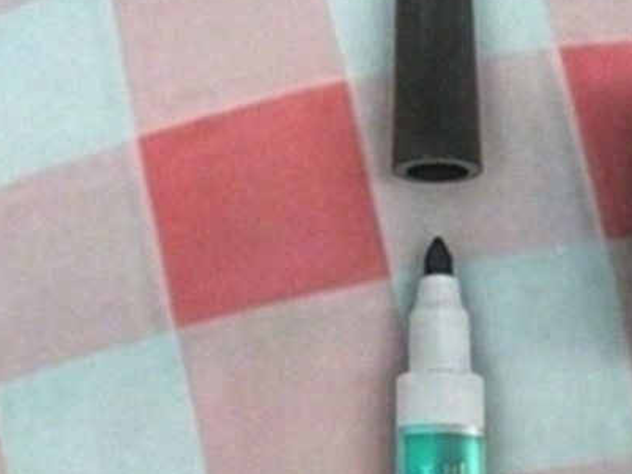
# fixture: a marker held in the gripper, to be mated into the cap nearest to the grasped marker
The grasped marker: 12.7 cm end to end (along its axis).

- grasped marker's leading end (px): (438, 237)
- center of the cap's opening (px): (437, 171)
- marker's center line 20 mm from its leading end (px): (439, 342)
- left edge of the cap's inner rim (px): (405, 172)
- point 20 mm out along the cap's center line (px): (438, 279)
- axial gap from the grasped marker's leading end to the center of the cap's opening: 11.3 mm
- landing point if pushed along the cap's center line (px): (437, 178)
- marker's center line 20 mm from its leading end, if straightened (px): (439, 345)
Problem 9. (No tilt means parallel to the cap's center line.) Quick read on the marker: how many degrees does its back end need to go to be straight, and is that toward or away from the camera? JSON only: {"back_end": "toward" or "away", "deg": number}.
{"back_end": "away", "deg": 7}
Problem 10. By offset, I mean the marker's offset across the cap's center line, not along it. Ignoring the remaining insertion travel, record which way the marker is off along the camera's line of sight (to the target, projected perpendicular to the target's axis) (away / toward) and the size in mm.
Away, 4.5 mm
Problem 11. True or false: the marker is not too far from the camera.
False
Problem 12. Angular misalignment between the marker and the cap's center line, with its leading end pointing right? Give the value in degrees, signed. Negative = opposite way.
0
